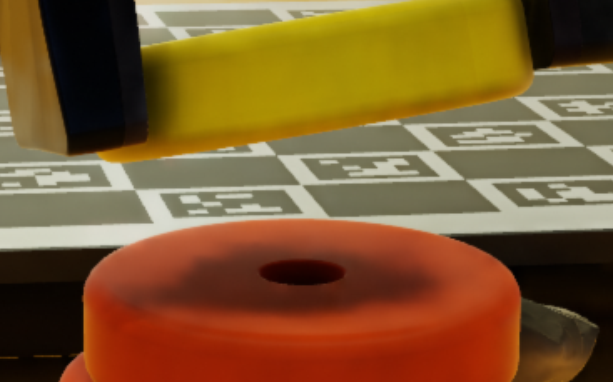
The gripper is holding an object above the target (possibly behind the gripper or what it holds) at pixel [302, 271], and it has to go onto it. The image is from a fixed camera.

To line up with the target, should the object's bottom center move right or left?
Left
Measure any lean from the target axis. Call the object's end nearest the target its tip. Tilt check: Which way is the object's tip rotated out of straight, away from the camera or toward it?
The tip is rotated 12.9° toward the camera.
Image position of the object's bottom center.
(316, 129)
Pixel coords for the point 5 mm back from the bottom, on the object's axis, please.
(306, 71)
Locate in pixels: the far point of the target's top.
(303, 213)
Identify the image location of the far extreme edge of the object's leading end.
(324, 123)
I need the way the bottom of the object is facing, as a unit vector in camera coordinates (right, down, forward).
[0.17, 0.98, 0.07]
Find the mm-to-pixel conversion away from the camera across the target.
3.3
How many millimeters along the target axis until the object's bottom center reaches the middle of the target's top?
13 mm
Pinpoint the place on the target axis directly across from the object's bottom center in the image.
(303, 126)
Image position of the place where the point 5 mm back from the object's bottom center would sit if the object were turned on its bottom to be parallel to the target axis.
(317, 71)
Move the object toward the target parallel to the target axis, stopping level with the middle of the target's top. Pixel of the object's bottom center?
(314, 275)
